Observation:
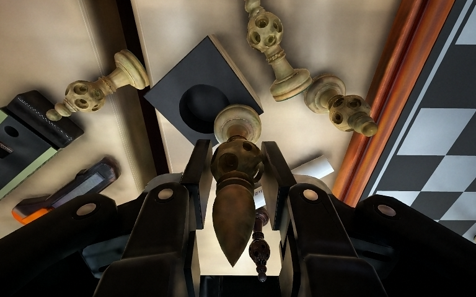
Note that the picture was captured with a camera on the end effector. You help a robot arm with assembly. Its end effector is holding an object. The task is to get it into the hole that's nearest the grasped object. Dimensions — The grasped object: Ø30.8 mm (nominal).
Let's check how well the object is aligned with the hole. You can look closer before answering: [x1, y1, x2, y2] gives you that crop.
[110, 0, 380, 270]
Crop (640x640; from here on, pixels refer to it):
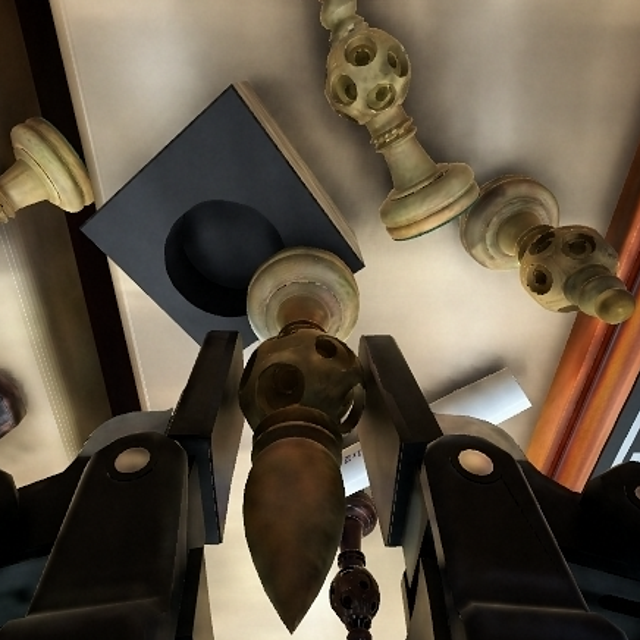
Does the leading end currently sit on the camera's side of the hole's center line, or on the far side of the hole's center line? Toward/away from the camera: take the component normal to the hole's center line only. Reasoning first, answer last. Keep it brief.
Leading end at (302, 297), hole at (226, 262)
Gap along the axis ≈ 1.2 mm
Pushed straight in, it lands at (302, 295)
Its miss has a component of 17.0 px away from the camera
Scale that way ≈ 3.35 px/mm
Offset = 17.0 / 3.35 = 5.1 mm
Answer: far side
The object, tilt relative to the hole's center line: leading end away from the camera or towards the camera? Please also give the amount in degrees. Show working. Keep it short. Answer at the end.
If it were straight, the object would be seen about 25° from end-on
It's seen about 25° from end-on
Its rear end leans 25 - 25 = 0°
Answer: 0°
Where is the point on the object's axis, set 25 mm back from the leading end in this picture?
(302, 342)
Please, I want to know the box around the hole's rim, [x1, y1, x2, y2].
[164, 200, 287, 317]
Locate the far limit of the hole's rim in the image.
(218, 316)
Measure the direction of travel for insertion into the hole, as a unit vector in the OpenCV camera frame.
[0.00, -0.53, 0.85]
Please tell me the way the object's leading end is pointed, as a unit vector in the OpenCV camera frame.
[0.00, -0.53, 0.85]
